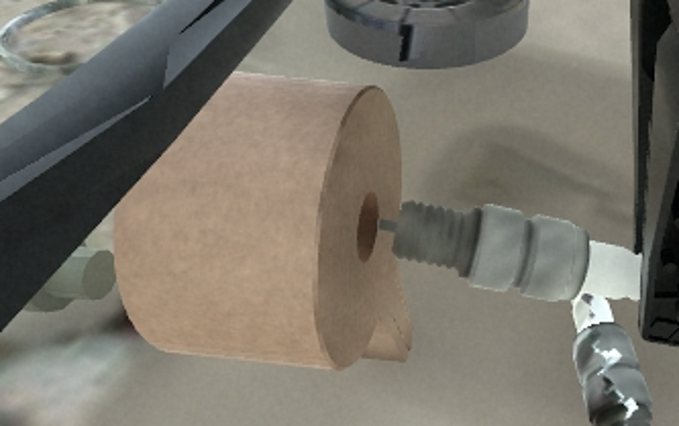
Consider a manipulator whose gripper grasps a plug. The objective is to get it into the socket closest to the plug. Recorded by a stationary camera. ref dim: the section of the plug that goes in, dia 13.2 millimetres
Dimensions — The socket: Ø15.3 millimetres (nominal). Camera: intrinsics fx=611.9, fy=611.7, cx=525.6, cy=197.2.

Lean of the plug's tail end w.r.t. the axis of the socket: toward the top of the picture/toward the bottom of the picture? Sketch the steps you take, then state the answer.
Leading end at (377, 223)
50 mm back along its center line: (597, 268)
If it were straight, that would be at (610, 247)
The difference has a component of 23.4 px toward the bottom of the picture
At about 4.55 px/mm, that's 23.4 / 4.55 = 5.1 mm
Its tail end leans asin(5.1 / 50) = 6° that way, so its leading end points toward the top of the picture
=> down

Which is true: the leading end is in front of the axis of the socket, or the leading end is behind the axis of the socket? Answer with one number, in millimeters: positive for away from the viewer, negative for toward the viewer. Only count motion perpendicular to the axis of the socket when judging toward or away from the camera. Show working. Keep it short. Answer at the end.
Leading end at (377, 223), socket at (368, 226)
Gap along the axis ≈ 1.2 mm
Pushed straight in, it lands at (371, 223)
Its miss has a component of 2.9 px away from the viewer
Scale that way ≈ 1.26 px/mm
Offset = 2.9 / 1.26 = 2.3 mm
=> 2.3

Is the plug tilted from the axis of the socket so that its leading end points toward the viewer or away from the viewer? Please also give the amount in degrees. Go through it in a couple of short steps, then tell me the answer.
If it were straight, the plug would be seen about 76° from end-on
It's seen about 88° from end-on
Its tail end leans 88 - 76 = 12° away from the viewer, so its leading end points toward the viewer
=> toward, 12°

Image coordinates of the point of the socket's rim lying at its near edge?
(357, 225)

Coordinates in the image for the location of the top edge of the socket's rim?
(372, 190)

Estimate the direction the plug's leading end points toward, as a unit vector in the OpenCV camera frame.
[-0.96, -0.21, -0.18]

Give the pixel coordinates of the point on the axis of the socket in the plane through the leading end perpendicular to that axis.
(373, 227)
